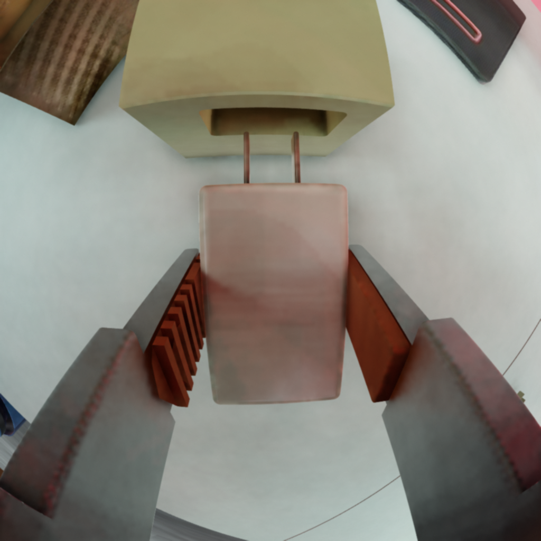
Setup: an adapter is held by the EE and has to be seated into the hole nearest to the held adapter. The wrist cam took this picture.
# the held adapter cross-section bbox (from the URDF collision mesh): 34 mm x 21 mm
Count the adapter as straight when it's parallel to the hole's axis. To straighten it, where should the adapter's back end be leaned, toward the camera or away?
It should be leaned away from the camera.
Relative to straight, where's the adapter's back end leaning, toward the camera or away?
It's leaning toward the camera.
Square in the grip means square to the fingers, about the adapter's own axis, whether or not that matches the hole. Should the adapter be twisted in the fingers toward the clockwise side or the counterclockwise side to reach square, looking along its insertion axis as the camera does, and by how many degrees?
the counterclockwise side, 2 degrees
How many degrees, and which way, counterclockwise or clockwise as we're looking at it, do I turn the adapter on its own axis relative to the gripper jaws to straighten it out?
2 degrees counterclockwise
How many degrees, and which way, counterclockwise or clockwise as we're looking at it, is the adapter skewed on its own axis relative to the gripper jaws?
2 degrees clockwise
